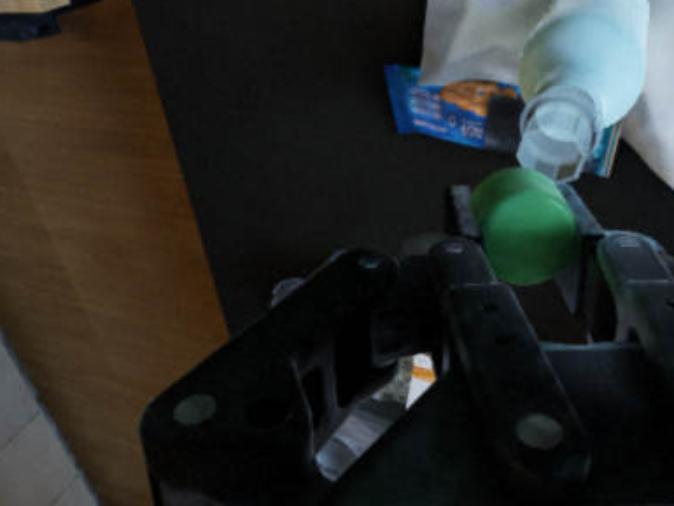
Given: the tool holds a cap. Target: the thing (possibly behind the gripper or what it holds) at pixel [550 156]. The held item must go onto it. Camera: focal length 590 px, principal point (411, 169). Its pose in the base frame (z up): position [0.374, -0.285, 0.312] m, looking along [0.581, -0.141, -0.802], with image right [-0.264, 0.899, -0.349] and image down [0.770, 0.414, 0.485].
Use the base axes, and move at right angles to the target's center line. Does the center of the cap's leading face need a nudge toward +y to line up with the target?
yes
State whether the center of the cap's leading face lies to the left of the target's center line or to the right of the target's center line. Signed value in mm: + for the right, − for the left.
-4.2
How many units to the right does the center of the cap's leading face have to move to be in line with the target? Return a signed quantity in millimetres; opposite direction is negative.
4.2
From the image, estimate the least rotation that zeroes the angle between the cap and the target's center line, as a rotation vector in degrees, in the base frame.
[17, 18, 0]
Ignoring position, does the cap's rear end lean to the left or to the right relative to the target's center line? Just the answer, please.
right
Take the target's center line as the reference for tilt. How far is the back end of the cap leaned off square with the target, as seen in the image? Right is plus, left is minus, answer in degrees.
18.2°
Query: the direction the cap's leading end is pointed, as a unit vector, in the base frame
[0.30, -0.28, -0.91]
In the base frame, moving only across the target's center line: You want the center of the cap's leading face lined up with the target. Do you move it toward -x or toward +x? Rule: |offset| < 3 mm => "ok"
-x
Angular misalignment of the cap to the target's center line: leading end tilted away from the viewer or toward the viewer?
away
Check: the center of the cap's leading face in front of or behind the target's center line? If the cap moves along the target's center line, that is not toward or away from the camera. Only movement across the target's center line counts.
behind
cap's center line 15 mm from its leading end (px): (525, 236)
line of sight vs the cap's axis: 25.4°
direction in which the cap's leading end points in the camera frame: [-0.02, -0.32, 0.95]
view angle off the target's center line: 29.4°
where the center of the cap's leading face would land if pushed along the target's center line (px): (531, 167)
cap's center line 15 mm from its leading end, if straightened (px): (501, 245)
